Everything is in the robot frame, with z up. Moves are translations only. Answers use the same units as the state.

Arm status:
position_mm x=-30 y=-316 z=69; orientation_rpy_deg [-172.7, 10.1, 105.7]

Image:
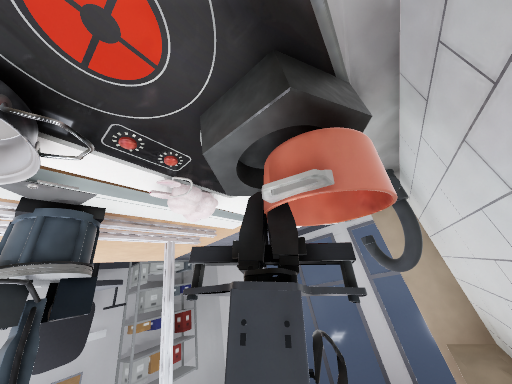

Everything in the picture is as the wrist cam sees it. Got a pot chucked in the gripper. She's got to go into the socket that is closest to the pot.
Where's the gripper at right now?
x=-30 y=-316 z=69
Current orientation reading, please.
[-172.7, 10.1, 105.7]
